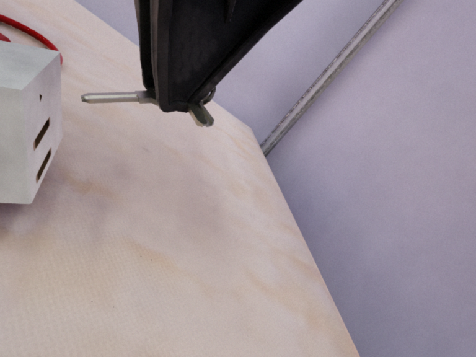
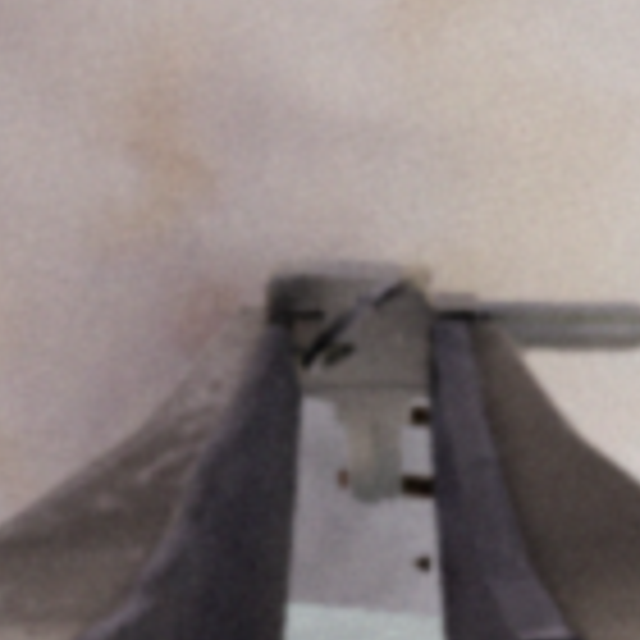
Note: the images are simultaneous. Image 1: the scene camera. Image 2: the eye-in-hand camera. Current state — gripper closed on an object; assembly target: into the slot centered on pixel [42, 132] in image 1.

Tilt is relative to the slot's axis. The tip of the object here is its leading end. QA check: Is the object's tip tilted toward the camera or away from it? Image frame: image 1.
The tip is tilted 8.1° toward the camera.
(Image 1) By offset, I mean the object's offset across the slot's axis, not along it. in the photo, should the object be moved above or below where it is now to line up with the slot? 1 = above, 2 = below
2
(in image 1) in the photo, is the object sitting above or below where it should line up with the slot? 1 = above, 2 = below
1
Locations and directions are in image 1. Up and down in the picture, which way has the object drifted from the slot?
Up
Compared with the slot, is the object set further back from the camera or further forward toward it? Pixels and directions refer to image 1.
Further back
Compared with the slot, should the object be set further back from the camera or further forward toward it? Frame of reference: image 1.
Further forward
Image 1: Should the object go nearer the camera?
Yes
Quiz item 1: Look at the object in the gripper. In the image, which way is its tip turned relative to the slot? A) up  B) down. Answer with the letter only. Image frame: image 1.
B
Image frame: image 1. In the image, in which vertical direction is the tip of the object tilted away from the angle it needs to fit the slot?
Down
